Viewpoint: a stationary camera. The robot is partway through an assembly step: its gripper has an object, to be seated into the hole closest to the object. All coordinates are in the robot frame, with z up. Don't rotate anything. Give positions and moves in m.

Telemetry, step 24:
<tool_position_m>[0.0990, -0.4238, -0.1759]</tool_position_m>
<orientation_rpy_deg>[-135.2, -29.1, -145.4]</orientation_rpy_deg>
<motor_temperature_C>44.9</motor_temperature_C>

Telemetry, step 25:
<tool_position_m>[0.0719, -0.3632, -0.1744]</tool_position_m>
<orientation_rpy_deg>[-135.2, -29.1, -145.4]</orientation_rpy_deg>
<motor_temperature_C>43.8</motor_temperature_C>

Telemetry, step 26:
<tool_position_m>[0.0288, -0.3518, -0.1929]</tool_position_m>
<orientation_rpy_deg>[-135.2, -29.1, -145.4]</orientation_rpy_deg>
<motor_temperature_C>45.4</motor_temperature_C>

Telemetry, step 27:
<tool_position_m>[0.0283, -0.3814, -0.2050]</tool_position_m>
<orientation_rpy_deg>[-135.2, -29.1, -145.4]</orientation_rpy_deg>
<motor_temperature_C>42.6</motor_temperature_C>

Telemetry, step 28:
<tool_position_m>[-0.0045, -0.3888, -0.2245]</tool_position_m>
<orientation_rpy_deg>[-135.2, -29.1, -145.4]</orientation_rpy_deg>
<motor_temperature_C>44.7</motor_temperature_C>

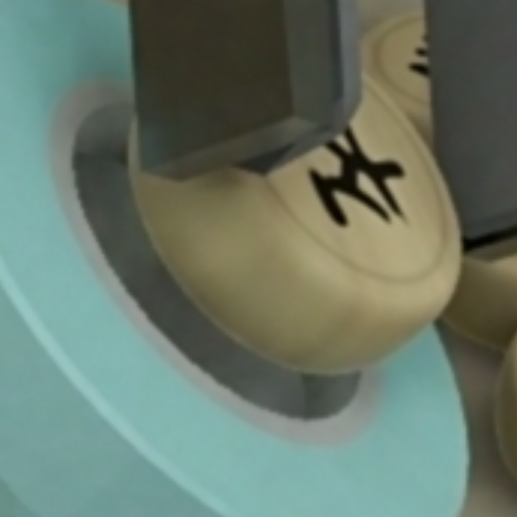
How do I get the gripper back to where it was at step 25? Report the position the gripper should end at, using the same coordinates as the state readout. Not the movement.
[0.0719, -0.3632, -0.1744]

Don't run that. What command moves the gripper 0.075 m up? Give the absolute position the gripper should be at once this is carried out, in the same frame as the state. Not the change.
[-0.0045, -0.3888, -0.1495]
